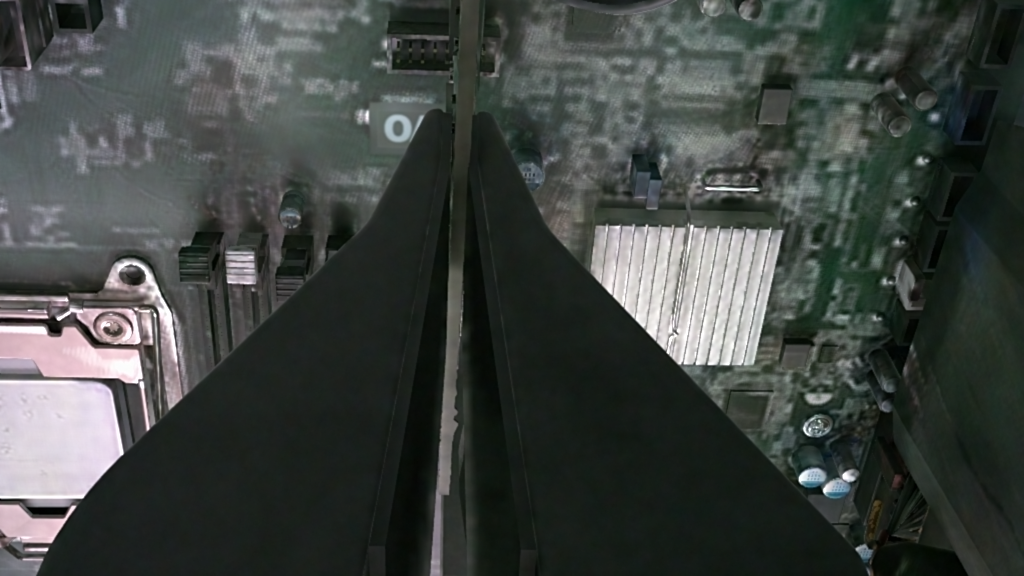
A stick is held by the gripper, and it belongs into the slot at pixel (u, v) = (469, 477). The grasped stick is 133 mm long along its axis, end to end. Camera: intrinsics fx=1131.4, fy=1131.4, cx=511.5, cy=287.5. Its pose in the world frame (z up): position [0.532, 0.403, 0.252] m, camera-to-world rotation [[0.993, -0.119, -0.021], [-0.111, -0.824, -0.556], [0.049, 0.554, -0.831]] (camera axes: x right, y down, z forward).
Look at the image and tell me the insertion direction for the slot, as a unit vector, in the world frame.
[-0.17, -0.99, 0.00]
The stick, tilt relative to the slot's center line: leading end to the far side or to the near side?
far side
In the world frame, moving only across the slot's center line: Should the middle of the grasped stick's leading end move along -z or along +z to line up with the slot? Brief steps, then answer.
Move right ≈ 4.8 mm, along [0.98, -0.17, 0.04]
Move to the far side ≈ 1.6 mm, along [0.04, -0.01, -1.00]
z: 4.8 × 0.04 + 1.6 × -1.0 = -1.4 mm
Answer: -z
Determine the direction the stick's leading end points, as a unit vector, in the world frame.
[-0.16, -0.93, -0.33]
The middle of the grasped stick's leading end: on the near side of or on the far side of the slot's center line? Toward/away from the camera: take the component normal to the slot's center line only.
near side
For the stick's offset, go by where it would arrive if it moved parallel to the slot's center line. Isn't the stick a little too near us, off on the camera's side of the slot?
Yes
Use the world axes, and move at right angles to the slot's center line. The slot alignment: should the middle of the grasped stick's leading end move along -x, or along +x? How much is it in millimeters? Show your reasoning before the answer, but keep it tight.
Move right ≈ 4.8 mm, along [0.98, -0.17, 0.04]
Move to the far side ≈ 1.6 mm, along [0.04, -0.01, -1.00]
x: 4.8 × 0.98 + 1.6 × 0.04 = 4.8 mm
Answer: 4.8 mm +x
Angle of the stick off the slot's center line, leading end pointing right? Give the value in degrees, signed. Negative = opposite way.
-1
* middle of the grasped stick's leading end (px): (444, 410)
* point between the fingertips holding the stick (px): (461, 158)
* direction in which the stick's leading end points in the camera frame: [-0.07, 0.60, 0.79]
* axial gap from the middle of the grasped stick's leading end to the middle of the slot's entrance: 16.1 mm
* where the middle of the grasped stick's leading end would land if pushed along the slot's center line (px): (442, 482)
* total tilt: 19 degrees
